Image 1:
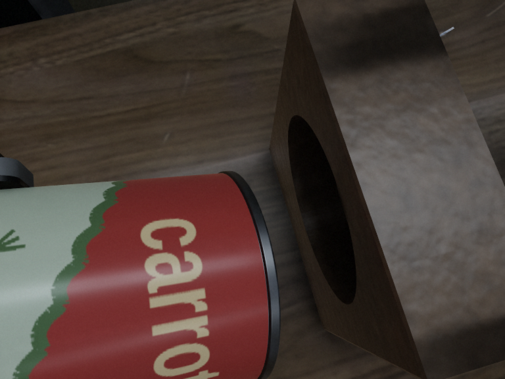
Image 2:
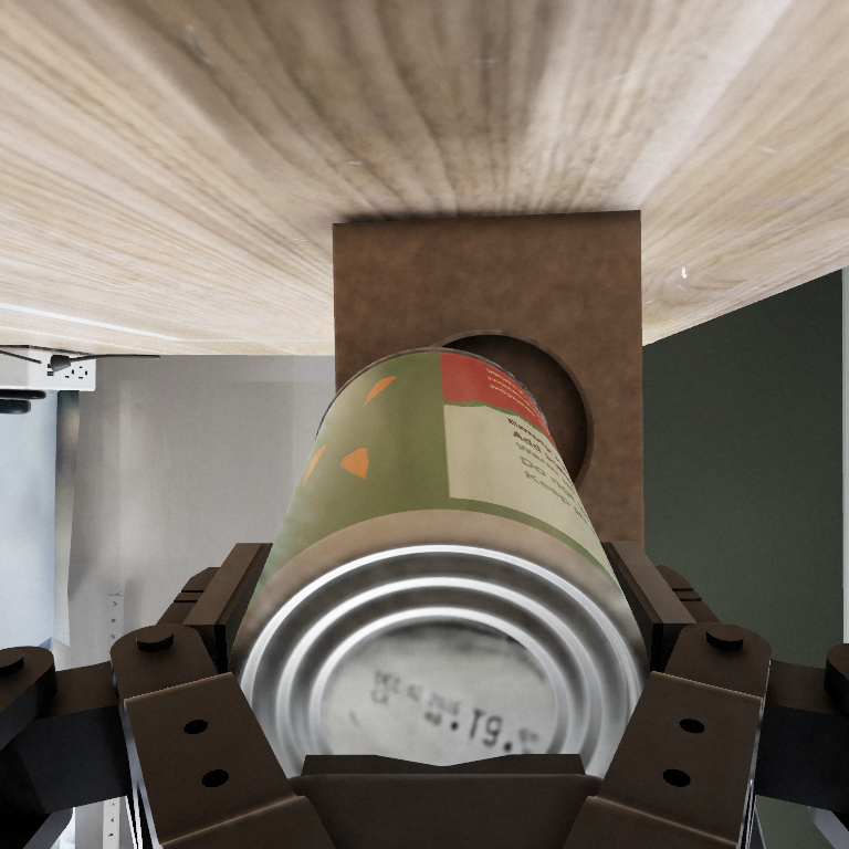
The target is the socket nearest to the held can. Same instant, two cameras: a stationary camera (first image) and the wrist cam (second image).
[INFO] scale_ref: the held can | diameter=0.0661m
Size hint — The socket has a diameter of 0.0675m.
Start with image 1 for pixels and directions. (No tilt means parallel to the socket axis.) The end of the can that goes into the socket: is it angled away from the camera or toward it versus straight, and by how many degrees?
Away from the camera, 17.4°

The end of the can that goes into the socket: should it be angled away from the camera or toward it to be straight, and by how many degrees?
Toward the camera, 17.4°

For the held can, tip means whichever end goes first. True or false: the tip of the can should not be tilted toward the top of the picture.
False

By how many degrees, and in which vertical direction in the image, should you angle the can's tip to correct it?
6.9° up

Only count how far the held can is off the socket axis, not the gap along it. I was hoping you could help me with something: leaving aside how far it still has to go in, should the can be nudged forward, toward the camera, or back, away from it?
back

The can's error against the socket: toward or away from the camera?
Toward

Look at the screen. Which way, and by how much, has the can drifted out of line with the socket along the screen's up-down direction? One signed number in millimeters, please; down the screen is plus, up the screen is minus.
+13.4 mm
